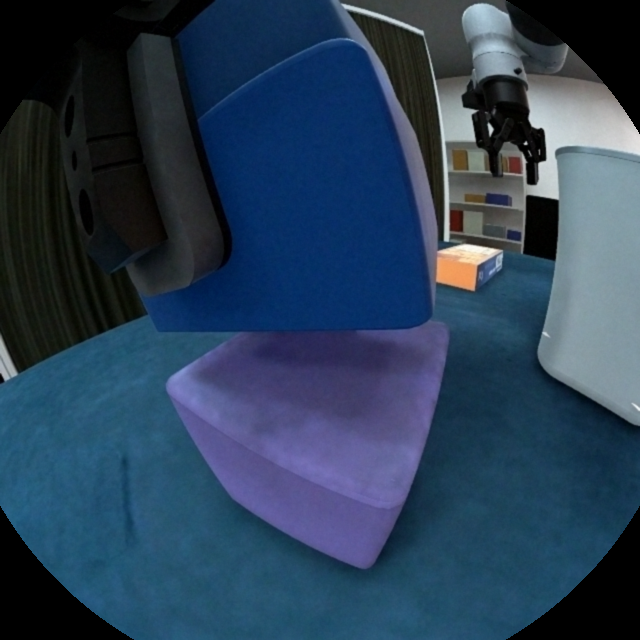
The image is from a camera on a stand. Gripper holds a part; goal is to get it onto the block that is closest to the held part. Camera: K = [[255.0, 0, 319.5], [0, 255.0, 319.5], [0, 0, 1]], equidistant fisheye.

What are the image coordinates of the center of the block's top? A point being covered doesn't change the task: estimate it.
(319, 350)
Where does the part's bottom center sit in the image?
(310, 267)
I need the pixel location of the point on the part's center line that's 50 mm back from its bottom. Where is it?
(255, 92)
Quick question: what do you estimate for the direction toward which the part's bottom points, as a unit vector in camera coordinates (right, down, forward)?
[0.27, 0.87, 0.41]
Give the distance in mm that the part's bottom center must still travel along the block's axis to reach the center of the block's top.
24.2 mm
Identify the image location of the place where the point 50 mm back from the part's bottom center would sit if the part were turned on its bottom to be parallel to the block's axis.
(294, 84)
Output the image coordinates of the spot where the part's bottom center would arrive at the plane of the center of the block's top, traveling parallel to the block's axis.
(318, 348)
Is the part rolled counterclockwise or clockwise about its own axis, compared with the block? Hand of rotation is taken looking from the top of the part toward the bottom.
counterclockwise
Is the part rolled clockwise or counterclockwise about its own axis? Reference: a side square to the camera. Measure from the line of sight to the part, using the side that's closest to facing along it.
clockwise
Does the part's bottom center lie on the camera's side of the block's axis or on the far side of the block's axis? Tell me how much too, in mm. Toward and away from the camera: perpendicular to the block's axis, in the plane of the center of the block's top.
far side, 1.2 mm
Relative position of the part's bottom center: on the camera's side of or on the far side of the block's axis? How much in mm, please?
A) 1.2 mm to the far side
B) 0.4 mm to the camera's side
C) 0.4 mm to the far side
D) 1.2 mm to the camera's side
A
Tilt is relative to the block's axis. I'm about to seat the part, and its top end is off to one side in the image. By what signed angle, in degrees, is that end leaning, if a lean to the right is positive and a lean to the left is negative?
-11°
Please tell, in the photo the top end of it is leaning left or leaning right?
left
